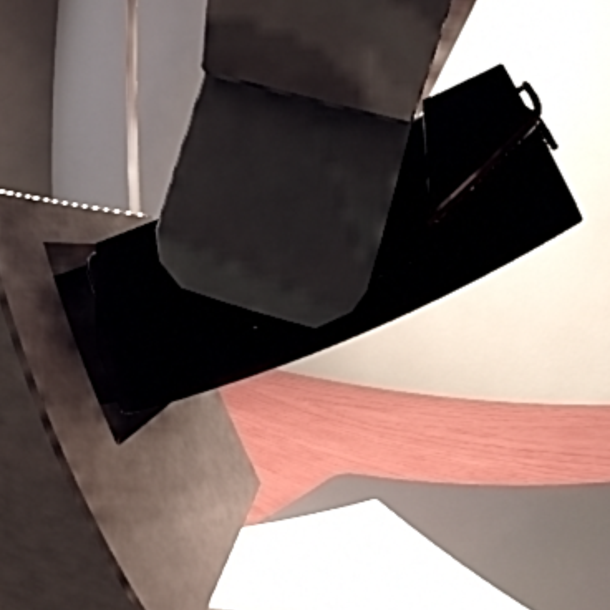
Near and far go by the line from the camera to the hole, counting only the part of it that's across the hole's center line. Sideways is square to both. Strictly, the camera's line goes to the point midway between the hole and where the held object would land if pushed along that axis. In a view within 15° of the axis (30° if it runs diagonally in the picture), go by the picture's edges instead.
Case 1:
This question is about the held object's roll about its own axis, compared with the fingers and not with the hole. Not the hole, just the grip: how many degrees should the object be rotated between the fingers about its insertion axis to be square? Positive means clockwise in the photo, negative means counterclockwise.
-2°

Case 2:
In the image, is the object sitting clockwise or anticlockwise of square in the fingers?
clockwise

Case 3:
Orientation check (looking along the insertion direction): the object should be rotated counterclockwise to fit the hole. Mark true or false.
True

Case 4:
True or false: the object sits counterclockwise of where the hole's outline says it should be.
False.
